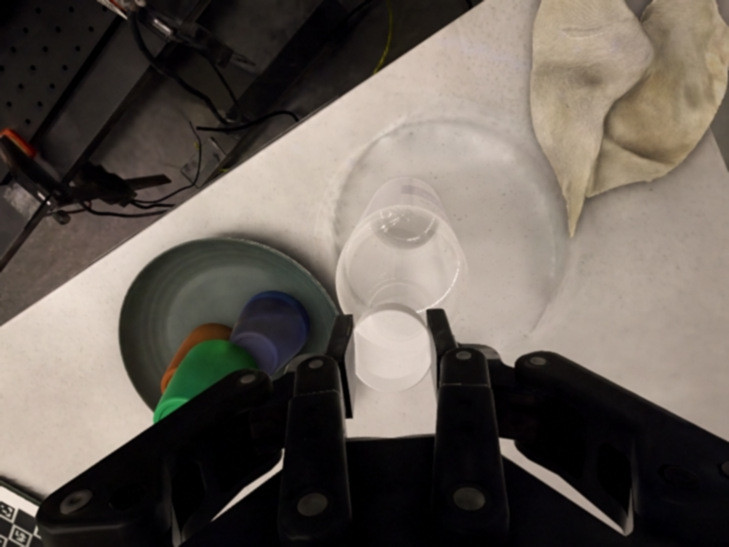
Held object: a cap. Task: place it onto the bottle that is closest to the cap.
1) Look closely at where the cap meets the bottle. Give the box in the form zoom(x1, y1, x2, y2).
zoom(290, 220, 470, 400)
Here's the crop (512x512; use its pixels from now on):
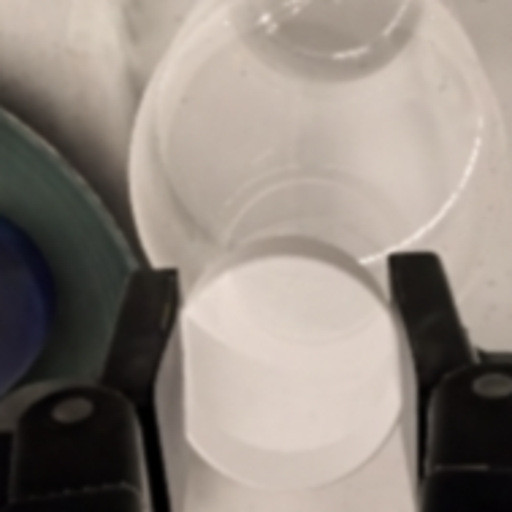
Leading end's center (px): [287, 343]
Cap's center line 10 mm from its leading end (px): [286, 360]
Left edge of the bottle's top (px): [203, 261]
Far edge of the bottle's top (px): [303, 367]
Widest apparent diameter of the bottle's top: 214 px
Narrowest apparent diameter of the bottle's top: 199 px
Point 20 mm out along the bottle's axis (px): [307, 323]
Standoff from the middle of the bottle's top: 26.9 mm
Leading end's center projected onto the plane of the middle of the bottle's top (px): [294, 269]
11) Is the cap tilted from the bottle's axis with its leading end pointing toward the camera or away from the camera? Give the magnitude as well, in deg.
13 degrees away
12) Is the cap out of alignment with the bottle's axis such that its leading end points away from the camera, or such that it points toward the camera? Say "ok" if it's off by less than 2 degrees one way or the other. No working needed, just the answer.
Away
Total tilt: 13 degrees
